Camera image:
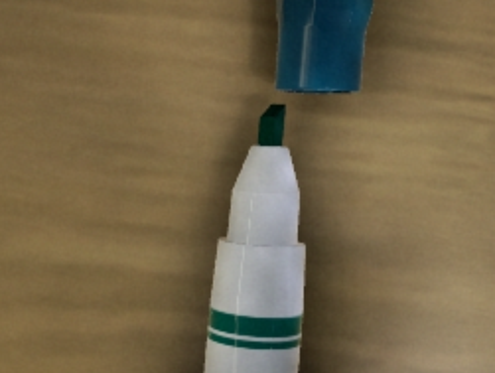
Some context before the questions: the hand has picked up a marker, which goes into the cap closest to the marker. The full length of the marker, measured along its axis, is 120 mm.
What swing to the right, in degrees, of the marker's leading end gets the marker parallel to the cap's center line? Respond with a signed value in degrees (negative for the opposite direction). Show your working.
Leading end at [275, 103]
30 mm back along its center line: [261, 271]
If it were straight, that would be at [264, 270]
The difference has a component of 2.7 px to the left
At about 5.48 px/mm, that's 2.7 / 5.48 = 0.5 mm
Its back end leans asin(0.5 / 30) = 1° that way, so its leading end points to the right
Final answer: -1
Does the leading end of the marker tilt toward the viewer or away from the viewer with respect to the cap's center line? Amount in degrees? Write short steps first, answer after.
If it were straight, the marker would be seen about 88° from end-on
It's seen about 87° from end-on
Its back end leans 88 - 87 = 1° toward the viewer, so its leading end points away from the viewer
Final answer: 1 degree away
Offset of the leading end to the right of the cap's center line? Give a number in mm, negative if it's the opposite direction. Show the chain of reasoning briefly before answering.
Leading end at [275, 103], cap at [317, 91]
Gap along the axis ≈ 2.1 mm
Pushed straight in, it lands at [276, 91]
Its miss has a component of 40.7 px to the left
Scale that way ≈ 5.8 px/mm
Offset = 40.7 / 5.8 = 7.0 mm
Final answer: -7.0
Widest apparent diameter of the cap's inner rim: 76 px
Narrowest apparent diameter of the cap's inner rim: 4 px
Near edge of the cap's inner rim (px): [318, 89]
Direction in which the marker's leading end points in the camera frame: [0.05, -0.98, -0.20]
